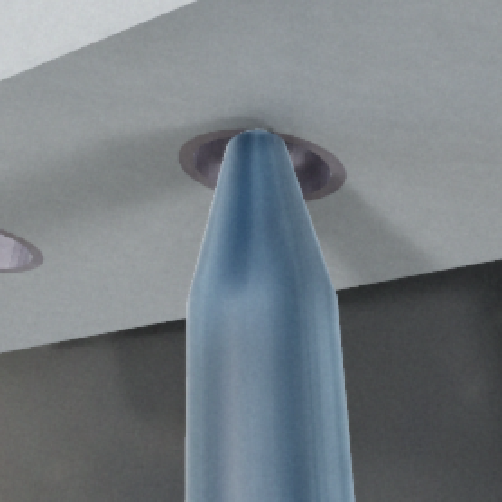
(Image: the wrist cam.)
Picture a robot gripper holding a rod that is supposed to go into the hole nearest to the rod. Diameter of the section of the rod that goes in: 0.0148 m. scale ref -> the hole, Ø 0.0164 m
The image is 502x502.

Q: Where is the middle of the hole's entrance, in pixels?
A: (261, 168)
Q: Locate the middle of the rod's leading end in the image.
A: (255, 140)
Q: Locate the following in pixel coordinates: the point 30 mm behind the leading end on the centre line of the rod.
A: (266, 415)
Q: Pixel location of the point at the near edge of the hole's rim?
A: (265, 137)
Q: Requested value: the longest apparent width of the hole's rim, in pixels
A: 139 px
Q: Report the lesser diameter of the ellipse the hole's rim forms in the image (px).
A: 58 px
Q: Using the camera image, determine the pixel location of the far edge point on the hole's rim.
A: (257, 195)
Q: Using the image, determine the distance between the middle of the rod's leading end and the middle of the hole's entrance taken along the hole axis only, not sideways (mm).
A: 2 mm
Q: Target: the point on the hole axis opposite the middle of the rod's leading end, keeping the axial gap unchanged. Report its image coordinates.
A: (259, 183)
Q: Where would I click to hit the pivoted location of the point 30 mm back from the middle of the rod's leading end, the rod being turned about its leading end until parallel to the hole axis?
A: (217, 427)
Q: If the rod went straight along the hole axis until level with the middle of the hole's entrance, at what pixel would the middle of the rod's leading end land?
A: (257, 124)
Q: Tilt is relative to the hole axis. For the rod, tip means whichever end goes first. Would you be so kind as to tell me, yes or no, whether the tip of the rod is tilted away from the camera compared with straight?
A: Yes
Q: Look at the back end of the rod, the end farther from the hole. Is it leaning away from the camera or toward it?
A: Toward it
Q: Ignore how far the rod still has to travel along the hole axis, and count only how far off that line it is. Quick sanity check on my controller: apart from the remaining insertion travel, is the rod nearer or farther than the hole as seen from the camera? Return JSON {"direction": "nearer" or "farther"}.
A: {"direction": "nearer"}
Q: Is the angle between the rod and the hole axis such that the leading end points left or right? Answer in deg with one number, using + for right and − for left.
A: -8
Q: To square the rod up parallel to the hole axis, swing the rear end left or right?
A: Left
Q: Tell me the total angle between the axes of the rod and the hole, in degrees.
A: 12°
